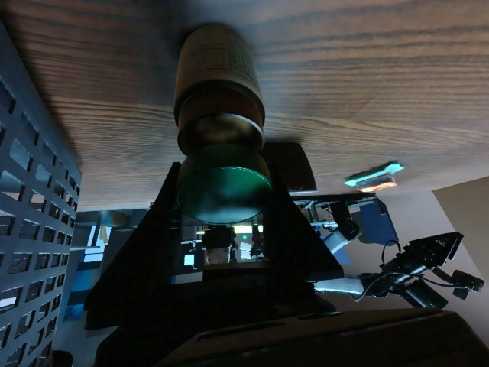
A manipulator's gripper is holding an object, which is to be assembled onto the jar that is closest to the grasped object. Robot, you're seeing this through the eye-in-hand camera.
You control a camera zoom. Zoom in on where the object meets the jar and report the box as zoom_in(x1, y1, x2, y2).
zoom_in(150, 50, 330, 230)
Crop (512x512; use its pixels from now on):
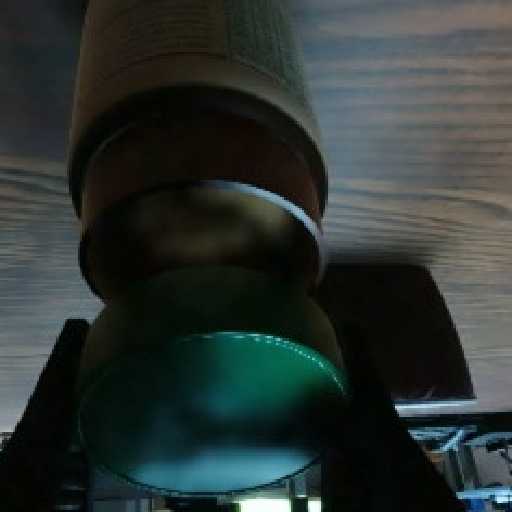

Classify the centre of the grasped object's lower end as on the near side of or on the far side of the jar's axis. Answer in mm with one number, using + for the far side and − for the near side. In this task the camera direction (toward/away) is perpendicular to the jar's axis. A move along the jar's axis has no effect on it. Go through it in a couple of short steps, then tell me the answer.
Leading end at (215, 372), jar at (208, 276)
Gap along the axis ≈ 17.9 mm
Pushed straight on, it lands at (212, 315)
Its miss has a component of 38.6 px to the far side
Scale that way ≈ 2.08 px/mm
Offset = 38.6 / 2.08 = 18.6 mm
So: 18.6

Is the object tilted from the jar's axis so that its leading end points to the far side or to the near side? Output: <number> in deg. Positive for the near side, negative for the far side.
-20

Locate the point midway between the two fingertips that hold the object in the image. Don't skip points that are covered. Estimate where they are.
(214, 332)

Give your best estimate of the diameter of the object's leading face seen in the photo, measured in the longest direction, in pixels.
253

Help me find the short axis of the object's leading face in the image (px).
176

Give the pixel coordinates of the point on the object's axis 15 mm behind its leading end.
(218, 416)

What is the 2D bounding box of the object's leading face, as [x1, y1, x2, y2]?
[83, 265, 336, 441]

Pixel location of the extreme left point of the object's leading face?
(87, 378)

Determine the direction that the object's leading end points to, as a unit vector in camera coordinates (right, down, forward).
[-0.12, -0.74, 0.66]

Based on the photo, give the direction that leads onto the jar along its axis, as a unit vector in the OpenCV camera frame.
[-0.10, -0.92, 0.37]

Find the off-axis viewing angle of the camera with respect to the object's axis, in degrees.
47
